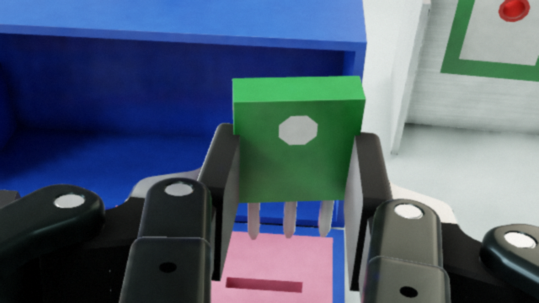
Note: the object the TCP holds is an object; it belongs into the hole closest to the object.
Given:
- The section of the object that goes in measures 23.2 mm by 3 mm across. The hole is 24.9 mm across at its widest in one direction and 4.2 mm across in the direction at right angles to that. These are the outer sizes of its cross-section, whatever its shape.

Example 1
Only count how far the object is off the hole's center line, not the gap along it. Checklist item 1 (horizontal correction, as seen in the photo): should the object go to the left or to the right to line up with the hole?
Left
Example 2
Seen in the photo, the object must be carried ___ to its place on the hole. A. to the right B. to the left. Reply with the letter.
B
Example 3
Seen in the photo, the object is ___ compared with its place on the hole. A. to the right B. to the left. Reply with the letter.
A
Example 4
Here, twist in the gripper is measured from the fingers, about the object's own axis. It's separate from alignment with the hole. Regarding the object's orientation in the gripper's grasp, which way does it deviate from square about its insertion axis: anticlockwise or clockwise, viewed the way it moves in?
Anticlockwise
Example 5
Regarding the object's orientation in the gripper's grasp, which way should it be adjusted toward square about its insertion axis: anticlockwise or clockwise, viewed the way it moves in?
Clockwise
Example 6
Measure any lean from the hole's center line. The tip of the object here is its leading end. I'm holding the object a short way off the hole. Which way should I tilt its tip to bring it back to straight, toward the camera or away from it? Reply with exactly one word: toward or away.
away
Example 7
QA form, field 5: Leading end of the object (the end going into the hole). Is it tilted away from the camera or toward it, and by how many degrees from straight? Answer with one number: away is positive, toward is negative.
-2.8°
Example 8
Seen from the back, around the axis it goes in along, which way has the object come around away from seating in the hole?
Counterclockwise
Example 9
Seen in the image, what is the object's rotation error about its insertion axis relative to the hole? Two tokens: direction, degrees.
anticlockwise 7.8
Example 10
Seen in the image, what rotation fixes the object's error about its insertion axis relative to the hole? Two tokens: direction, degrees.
clockwise 7.8
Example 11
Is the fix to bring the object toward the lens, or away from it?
Away from the lens, 2.6 mm.
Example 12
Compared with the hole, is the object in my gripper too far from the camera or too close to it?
It's too close to the camera.
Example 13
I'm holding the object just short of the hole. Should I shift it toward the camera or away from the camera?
I should shift it away from the camera.
